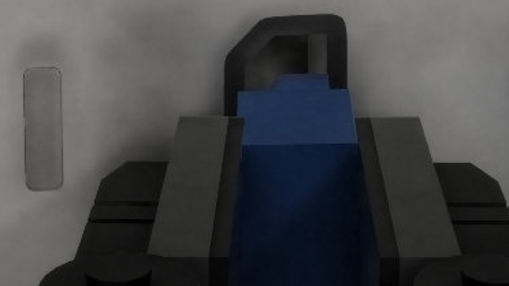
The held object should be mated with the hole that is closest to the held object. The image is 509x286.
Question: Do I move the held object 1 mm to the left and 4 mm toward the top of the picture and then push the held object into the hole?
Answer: No. Tilt the held object's tail end 10° to the right and 6° toward the top of the picture, pivoting on its leading end. Then make that move, and guide it straight in.
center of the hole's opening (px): (286, 114)
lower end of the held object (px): (294, 147)
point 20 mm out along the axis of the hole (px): (321, 159)
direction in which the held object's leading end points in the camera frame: [-0.01, -0.22, 0.98]
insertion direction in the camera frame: [-0.18, -0.12, 0.98]
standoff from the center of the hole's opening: 2 mm
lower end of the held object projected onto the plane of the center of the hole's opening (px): (291, 144)
